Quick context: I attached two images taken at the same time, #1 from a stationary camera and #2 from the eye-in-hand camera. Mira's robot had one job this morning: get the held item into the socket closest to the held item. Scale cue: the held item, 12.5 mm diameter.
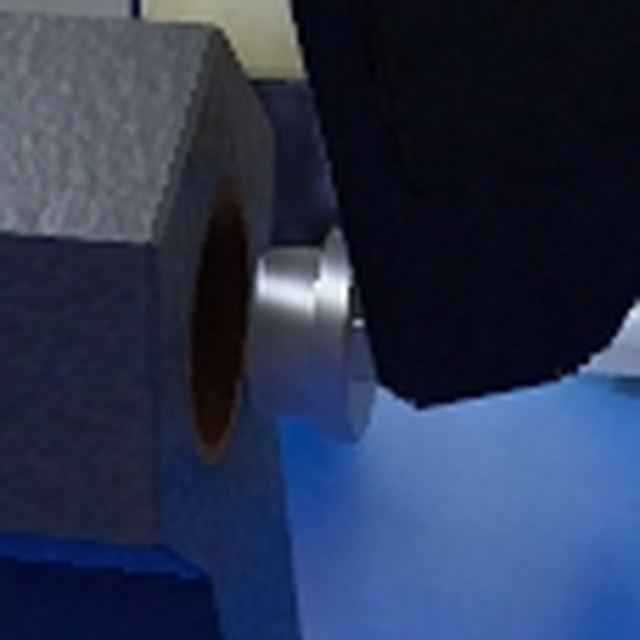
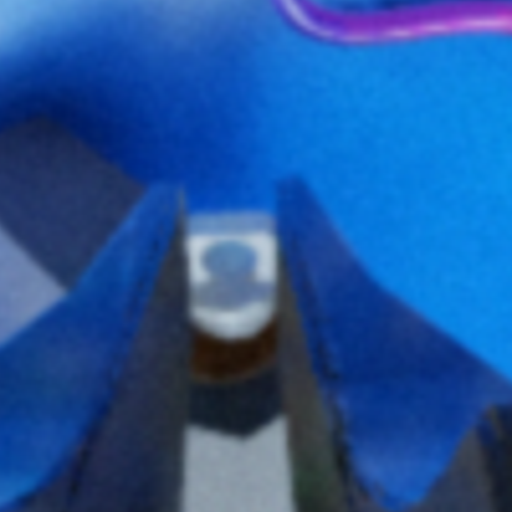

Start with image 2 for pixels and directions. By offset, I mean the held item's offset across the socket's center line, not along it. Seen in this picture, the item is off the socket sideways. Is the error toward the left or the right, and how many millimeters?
Toward the right, 1.7 mm
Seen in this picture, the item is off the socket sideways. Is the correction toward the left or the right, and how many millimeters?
Toward the left, 1.7 mm
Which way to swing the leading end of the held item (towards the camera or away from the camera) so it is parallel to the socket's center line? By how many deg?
Towards, 2°
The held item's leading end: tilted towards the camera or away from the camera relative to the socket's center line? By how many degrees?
Away, 2°
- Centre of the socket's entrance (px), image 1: [221, 322]
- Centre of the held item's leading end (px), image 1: [263, 332]
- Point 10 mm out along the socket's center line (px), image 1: [381, 336]
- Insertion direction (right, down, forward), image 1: [-0.98, -0.12, 0.16]
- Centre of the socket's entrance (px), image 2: [219, 328]
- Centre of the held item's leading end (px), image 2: [232, 308]
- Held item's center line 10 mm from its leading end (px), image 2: [229, 246]
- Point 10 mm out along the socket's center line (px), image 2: [215, 265]
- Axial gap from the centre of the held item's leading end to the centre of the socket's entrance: 0.0030 m
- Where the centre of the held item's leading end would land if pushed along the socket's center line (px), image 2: [233, 327]
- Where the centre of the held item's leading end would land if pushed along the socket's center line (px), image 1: [214, 328]
